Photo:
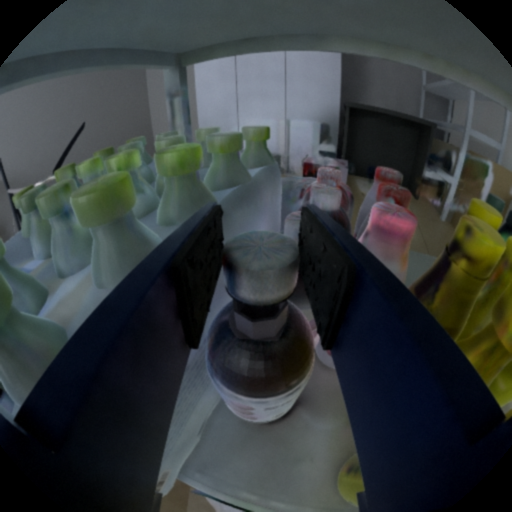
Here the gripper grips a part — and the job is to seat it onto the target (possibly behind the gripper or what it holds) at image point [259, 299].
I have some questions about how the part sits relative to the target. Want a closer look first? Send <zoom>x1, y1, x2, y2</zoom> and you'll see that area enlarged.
<zoom>180, 210, 300, 330</zoom>
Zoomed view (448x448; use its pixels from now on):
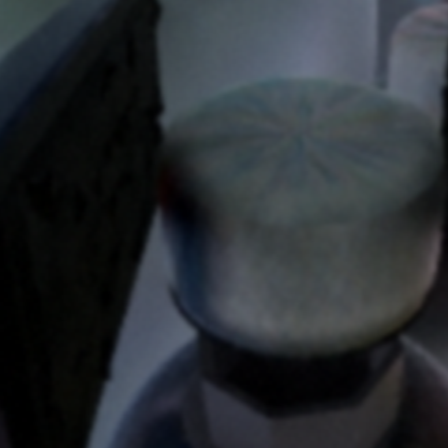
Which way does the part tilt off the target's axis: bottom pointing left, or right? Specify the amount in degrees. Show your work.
Bottom at [300, 265]
10 mm back along its center line: [301, 197]
If it were straight, that would be at [299, 202]
The difference has a component of 1.6 px right
At about 8.94 px/mm, that's 1.6 / 8.94 = 0.2 mm
Its tail end leans asin(0.2 / 10) = 1° that way, so its bottom points left
Answer: Left, 1 deg
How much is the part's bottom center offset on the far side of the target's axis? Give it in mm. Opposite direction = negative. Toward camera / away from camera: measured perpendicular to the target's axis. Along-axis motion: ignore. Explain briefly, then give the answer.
Bottom at [300, 265], target at [297, 332]
Gap along the axis ≈ 8.2 mm
Pushed straight on, it lands at [301, 311]
Its miss has a component of 21.5 px away from the camera
Scale that way ≈ 6.0 px/mm
Offset = 21.5 / 6.0 = 3.6 mm
Answer: 3.6
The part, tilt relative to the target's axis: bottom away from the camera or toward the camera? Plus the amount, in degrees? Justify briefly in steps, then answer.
If it were straight, the part would be seen about 45° from end-on
It's seen about 50° from end-on
Its tail end leans 50 - 45 = 5° away from the camera, so its bottom points toward the camera
Answer: Toward, 5 deg
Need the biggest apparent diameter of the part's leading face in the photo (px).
267 px
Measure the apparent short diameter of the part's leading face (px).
173 px
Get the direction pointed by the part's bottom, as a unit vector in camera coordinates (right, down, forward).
[0.01, 0.83, 0.55]
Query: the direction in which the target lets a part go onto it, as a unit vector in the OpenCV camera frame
[0.02, 0.78, 0.62]
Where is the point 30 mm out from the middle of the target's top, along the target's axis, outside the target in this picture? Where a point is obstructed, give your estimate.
[293, 135]
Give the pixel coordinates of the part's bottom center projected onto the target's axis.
[296, 287]
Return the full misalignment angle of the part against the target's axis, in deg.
5 deg
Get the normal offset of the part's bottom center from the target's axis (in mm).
3.6 mm
